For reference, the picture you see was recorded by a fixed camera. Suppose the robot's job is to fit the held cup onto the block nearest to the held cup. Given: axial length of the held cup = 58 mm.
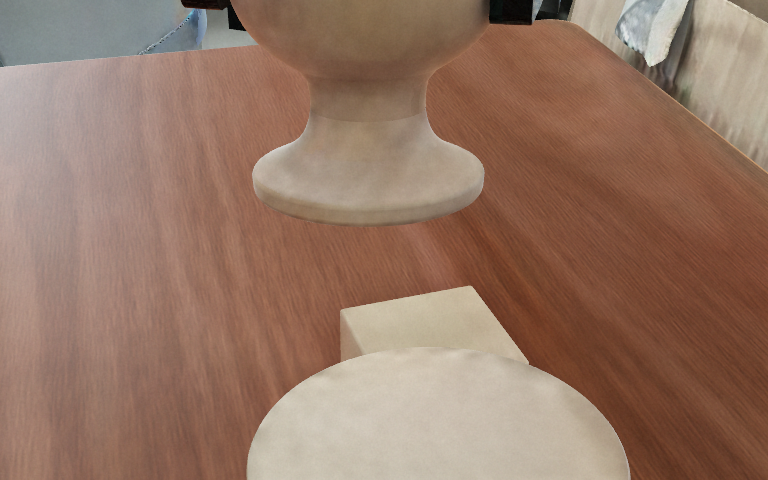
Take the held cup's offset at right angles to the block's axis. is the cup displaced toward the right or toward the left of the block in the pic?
toward the left
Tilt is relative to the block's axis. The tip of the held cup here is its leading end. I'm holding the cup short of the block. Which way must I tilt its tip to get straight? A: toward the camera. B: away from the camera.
B
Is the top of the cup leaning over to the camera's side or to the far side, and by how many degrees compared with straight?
To the far side, 7.3 degrees.
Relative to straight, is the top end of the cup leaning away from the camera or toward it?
It leans 7.3 degrees away from the camera.
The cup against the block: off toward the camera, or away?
away
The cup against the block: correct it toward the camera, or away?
toward the camera
